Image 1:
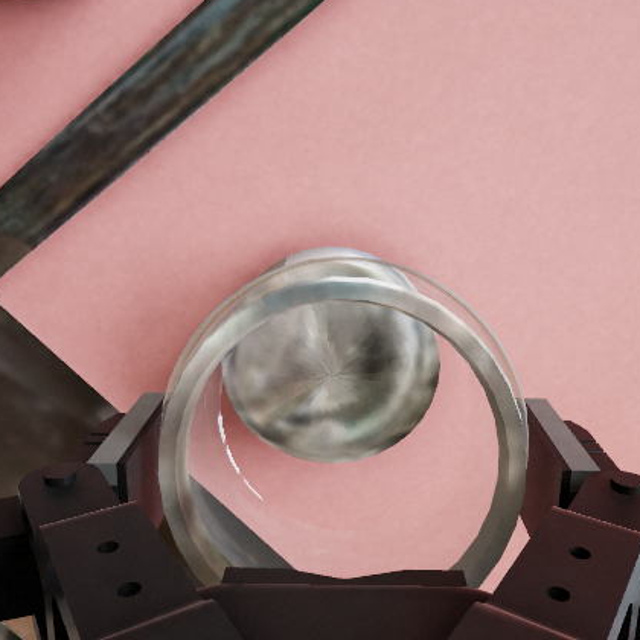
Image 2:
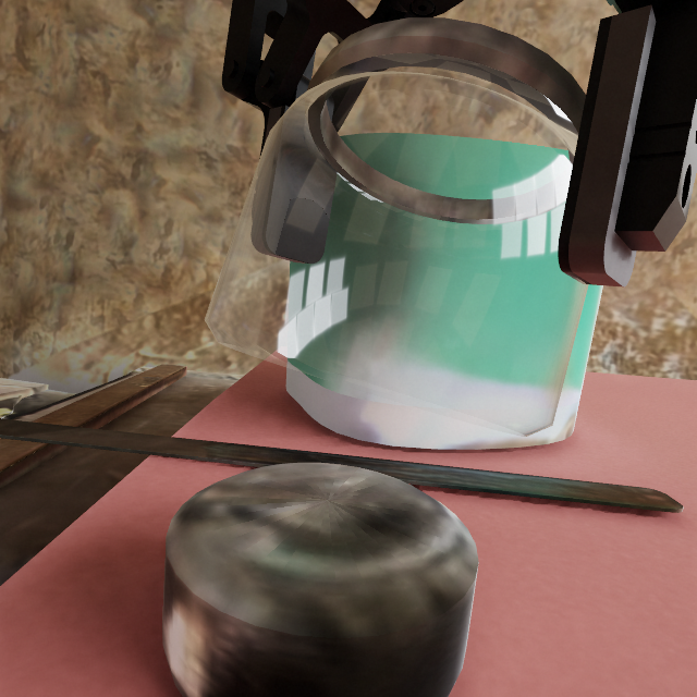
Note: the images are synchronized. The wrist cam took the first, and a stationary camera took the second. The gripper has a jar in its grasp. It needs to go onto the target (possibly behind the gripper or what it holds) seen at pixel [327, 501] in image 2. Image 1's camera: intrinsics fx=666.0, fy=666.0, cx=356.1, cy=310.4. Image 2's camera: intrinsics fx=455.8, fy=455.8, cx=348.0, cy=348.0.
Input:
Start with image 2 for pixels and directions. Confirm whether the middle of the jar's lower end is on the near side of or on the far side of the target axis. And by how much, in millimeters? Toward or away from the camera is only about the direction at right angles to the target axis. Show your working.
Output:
Image 2: leading end at (368, 390), target at (327, 501)
Image 1: leading end at (346, 406), target at (329, 374)
Let g be the gap along the axis, d the offset away from image 2's camera, and s the offset to the right in image 2
s ≈ 6.8 mm
In image 2 it looks 24.2 mm out along the axis: 0.9 g + 0.44 d - 0.01 s = 24.2
In image 1 it looks 7.9 mm out along the axis: 0.42 g - 0.64 d - 0.64 s = 7.9
Solving: g = 27.5 mm, d = -1.1 mm
Final answer: 1.1 mm to the near side
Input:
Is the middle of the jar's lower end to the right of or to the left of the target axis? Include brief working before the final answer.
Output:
Leading end at (368, 390), target at (327, 501)
Gap along the axis ≈ 27.7 mm
Pushed straight on, it lands at (356, 506)
Its miss has a component of 29.0 px right
Scale that way ≈ 4.29 px/mm
Offset = 29.0 / 4.29 = 6.8 mm
Final answer: Right
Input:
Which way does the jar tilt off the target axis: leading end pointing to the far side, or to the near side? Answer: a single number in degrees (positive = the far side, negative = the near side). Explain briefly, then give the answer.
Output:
If it were straight, the jar would be seen about 78° from end-on
It's seen about 92° from end-on
Its tail end leans 92 - 78 = 14° to the far side, so its leading end points to the near side
Final answer: -14
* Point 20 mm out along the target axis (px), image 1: (326, 404)
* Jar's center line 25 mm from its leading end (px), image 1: (345, 424)
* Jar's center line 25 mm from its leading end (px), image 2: (399, 285)
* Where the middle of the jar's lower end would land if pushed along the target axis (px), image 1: (348, 364)
